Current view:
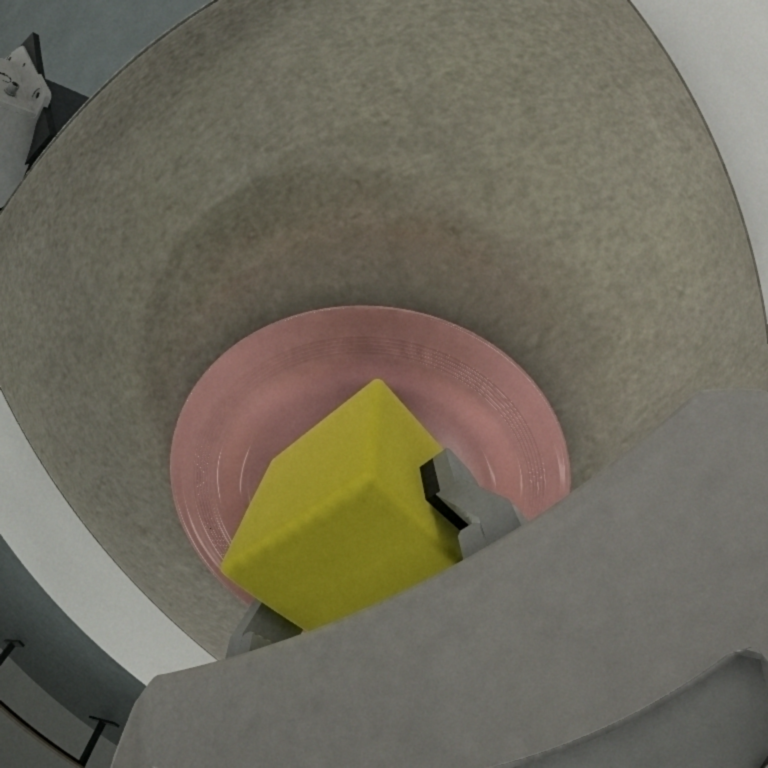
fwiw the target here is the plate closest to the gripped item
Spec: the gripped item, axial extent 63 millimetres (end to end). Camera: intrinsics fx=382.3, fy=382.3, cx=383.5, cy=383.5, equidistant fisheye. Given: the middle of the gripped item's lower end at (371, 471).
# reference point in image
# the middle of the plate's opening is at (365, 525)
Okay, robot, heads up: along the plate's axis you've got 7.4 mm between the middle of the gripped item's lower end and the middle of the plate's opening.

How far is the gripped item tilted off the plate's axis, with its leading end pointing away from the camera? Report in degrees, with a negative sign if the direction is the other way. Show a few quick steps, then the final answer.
If it were straight, the gripped item would be seen about 30° from end-on
It's seen about 34° from end-on
Its rear end leans 34 - 30 = 4° further from the camera, so its leading end points nearer to the camera
Answer: -4
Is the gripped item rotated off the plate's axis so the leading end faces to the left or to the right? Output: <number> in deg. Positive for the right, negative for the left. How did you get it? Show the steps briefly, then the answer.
Leading end at (371, 471)
50 mm back along its center line: (363, 561)
If it were straight, that would be at (362, 553)
The difference has a component of 1.7 px to the right
At about 3.35 px/mm, that's 1.7 / 3.35 = 0.5 mm
Its rear end leans asin(0.5 / 50) = 1° that way, so its leading end points to the left
Answer: -1
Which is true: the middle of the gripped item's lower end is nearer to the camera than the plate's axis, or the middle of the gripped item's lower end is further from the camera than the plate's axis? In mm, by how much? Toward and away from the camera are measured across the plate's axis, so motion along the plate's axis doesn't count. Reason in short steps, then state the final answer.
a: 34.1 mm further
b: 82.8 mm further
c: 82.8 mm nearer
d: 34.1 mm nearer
Leading end at (371, 471), plate at (365, 525)
Gap along the axis ≈ 7.4 mm
Pushed straight in, it lands at (372, 463)
Its miss has a component of 62.8 px nearer to the camera
Scale that way ≈ 1.84 px/mm
Offset = 62.8 / 1.84 = 34.1 mm
Answer: d
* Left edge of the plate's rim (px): (177, 493)
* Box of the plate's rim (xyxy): [175, 314, 565, 641]
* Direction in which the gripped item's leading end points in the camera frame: [0.02, -0.36, 0.93]
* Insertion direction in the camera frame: [0.02, -0.29, 0.96]
